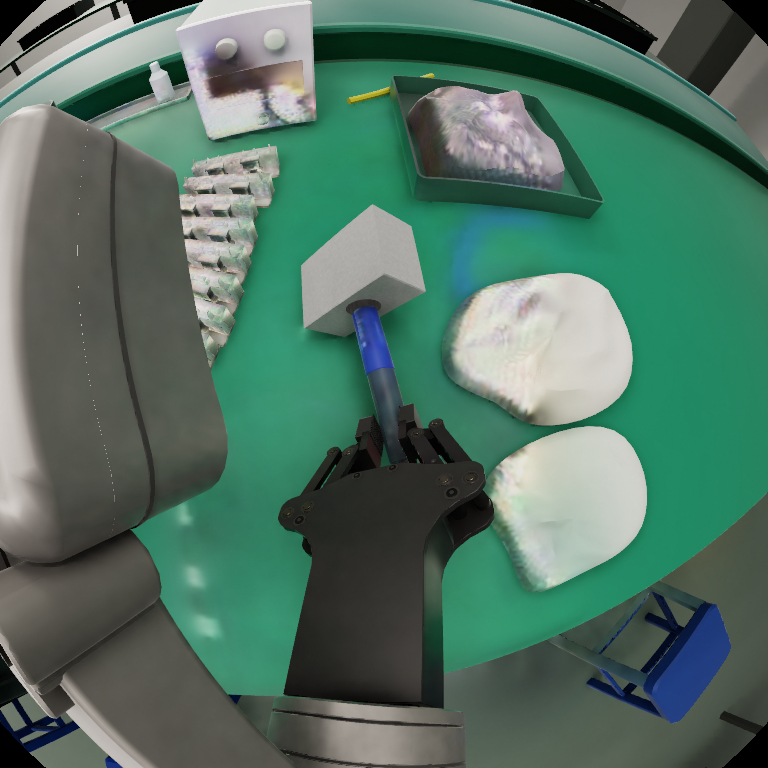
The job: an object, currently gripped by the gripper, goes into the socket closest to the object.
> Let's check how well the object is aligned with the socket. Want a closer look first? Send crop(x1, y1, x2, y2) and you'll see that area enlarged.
crop(280, 250, 420, 390)
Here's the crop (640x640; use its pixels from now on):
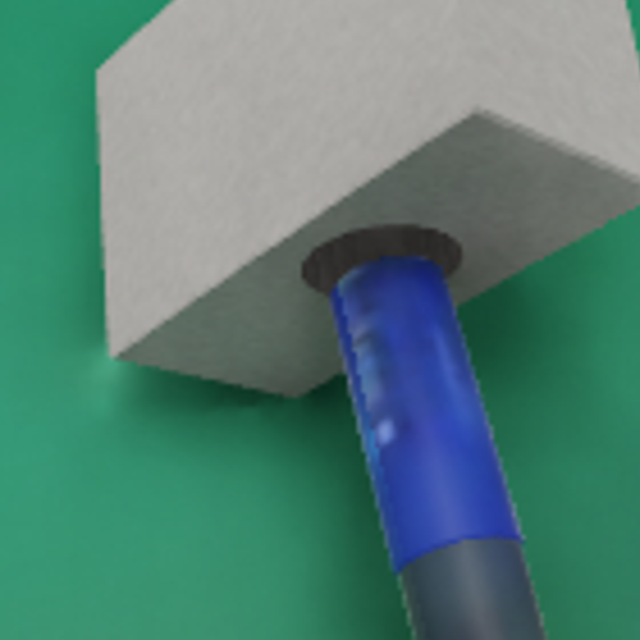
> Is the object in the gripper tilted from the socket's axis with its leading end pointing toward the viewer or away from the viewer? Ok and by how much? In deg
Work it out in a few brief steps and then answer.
If it were straight, the object would be seen about 63° from end-on
It's seen about 62° from end-on
Its rear end leans 63 - 62 = 1° toward the viewer, so its leading end points away from the viewer
Final answer: 1 degree away
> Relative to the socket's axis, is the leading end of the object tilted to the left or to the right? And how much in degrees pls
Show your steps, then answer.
Leading end at (385, 282)
50 mm back along its center line: (474, 616)
If it were straight, that would be at (429, 627)
The difference has a component of 45.5 px to the right
At about 7.74 px/mm, that's 45.5 / 7.74 = 5.9 mm
Its rear end leans asin(5.9 / 50) = 7° that way, so its leading end points to the left
Final answer: 7 degrees left
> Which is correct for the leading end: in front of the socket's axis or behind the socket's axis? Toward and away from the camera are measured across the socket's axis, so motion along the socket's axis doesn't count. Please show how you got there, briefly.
Leading end at (385, 282), socket at (382, 264)
Gap along the axis ≈ 1.2 mm
Pushed straight in, it lands at (384, 274)
Its miss has a component of 10.0 px away from the viewer
Scale that way ≈ 3.25 px/mm
Offset = 10.0 / 3.25 = 3.1 mm
Final answer: behind
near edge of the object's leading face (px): (381, 253)
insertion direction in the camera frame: [-0.13, -0.96, 0.25]
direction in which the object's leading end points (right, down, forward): [-0.25, -0.93, 0.27]
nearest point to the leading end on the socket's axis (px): (383, 272)
